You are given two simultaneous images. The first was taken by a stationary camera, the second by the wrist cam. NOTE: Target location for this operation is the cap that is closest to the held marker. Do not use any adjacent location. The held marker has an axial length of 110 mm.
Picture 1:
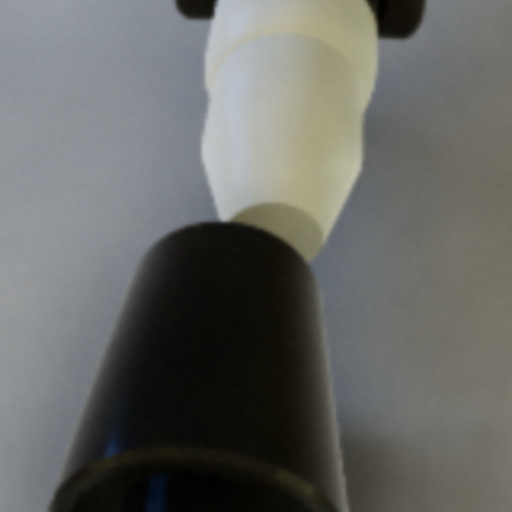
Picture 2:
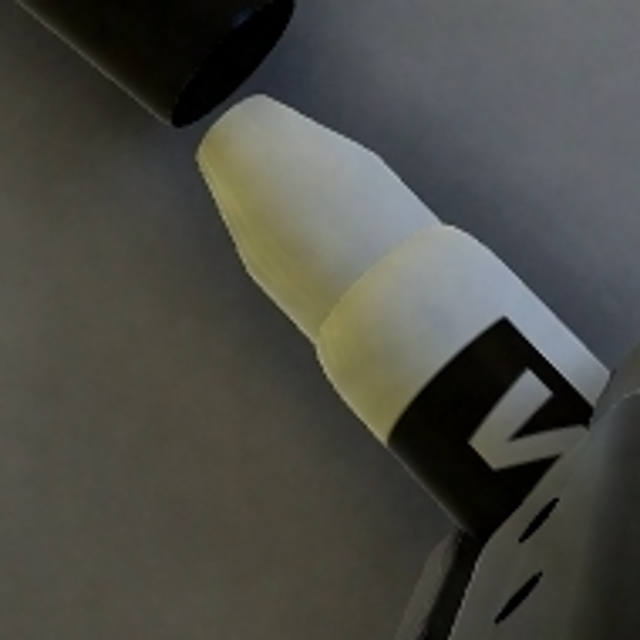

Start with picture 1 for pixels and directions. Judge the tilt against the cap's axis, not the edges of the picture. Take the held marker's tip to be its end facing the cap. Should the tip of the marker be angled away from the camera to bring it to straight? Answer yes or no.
no

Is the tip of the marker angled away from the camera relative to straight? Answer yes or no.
yes

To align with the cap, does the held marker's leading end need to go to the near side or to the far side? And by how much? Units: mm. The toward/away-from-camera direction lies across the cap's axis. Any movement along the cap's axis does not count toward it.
far side, 3.0 mm

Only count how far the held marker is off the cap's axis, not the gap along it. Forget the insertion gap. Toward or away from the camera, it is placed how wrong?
Too much toward the camera

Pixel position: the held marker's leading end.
(274, 237)

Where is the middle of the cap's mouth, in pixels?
(225, 299)

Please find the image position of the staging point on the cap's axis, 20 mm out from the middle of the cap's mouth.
(245, 162)

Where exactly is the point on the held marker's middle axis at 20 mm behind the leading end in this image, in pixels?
(289, 85)

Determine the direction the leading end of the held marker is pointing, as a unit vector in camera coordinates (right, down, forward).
[0.05, 0.79, -0.61]

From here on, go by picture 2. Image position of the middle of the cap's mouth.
(230, 60)

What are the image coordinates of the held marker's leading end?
(234, 131)

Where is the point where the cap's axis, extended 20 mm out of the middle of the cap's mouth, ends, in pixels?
(401, 227)

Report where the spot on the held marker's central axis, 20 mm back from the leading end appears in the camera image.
(394, 302)

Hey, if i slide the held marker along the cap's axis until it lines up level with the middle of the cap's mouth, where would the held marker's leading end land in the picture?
(192, 90)

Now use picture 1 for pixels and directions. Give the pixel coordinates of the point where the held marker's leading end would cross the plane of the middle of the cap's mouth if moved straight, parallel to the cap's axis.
(270, 274)
